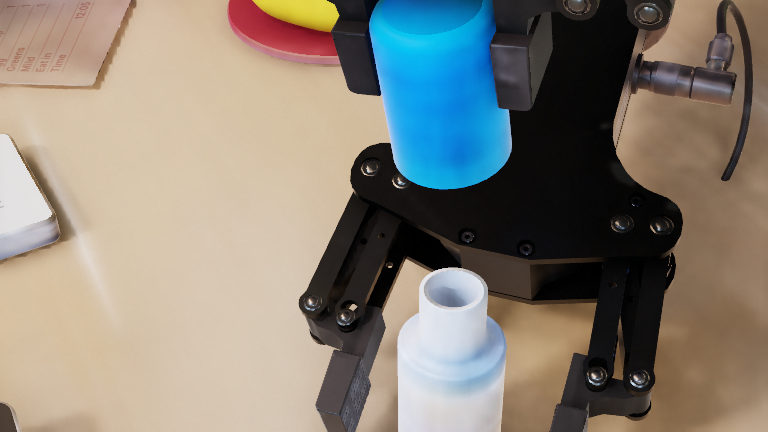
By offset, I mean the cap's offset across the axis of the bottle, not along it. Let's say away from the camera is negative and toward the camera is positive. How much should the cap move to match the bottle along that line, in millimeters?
+6.2 mm

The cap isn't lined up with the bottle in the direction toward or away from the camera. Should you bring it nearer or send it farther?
Nearer

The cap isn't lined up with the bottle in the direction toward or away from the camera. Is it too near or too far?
Too far

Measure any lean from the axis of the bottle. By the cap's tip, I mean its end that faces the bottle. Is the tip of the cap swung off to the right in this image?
Yes.

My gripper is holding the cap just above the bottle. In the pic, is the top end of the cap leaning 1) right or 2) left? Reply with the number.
2

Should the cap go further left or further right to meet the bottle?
right

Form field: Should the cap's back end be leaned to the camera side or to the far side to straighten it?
The back end should be leaned 6° to the far side.

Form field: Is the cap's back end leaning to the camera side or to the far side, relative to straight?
The back end leans 6° to the camera side.
